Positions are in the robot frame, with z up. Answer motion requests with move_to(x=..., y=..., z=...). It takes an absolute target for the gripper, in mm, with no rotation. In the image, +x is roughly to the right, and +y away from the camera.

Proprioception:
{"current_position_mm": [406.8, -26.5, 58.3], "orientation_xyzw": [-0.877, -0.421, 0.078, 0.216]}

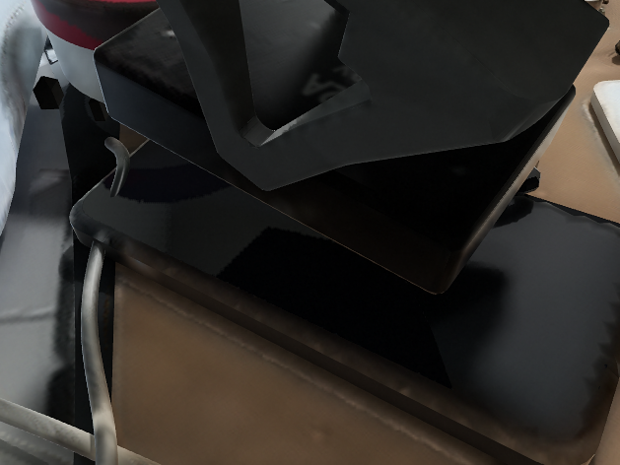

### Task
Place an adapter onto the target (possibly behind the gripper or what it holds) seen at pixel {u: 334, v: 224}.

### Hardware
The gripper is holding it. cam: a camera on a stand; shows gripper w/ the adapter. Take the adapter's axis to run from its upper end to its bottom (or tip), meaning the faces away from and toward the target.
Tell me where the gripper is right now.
[406.8, -26.5, 58.3]
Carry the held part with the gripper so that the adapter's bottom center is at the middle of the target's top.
move_to(x=407.2, y=-26.2, z=25.2)
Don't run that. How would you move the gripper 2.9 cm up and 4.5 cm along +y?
move_to(x=406.8, y=18.5, z=87.3)
